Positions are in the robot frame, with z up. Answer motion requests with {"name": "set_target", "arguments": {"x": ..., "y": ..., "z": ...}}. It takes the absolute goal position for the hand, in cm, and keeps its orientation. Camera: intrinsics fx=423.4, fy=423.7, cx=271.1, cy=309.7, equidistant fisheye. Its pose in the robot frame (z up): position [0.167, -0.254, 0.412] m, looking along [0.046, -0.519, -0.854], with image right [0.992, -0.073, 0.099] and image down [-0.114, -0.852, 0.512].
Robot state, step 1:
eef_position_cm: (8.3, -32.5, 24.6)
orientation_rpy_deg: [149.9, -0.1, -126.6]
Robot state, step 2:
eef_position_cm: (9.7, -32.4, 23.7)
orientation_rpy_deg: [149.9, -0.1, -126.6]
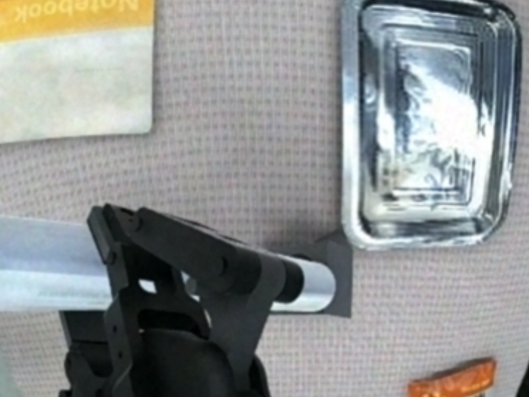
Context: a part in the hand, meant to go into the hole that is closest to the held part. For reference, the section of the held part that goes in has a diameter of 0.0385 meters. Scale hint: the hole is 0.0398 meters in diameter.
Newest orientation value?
[149.9, -0.1, -126.6]

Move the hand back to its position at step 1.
{"name": "set_target", "arguments": {"x": 8.3, "y": -32.5, "z": 24.6}}
